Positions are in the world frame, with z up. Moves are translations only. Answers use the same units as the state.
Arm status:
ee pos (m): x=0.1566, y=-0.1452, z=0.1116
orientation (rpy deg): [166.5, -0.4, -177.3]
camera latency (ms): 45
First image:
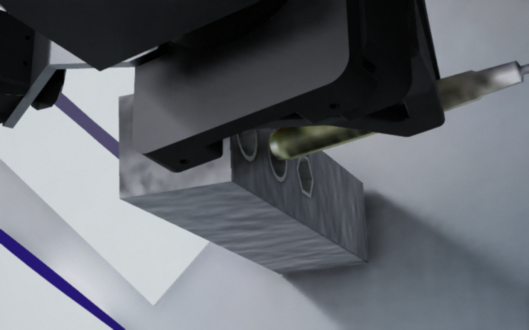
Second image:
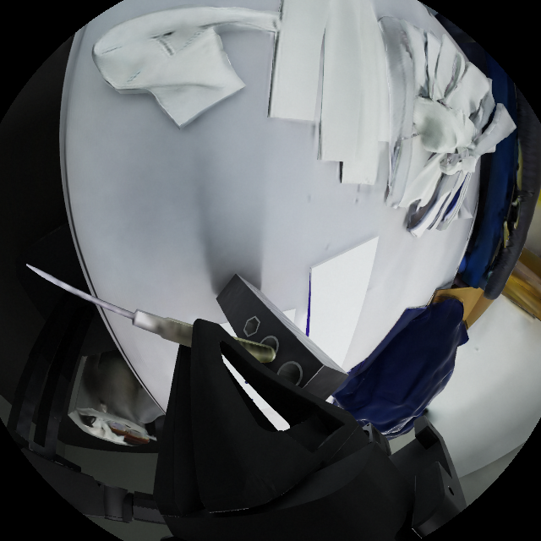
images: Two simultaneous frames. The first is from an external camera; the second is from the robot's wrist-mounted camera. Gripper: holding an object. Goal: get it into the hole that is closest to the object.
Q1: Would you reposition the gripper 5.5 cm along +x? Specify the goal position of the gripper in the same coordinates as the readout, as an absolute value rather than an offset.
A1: x=0.2116, y=-0.1452, z=0.1116
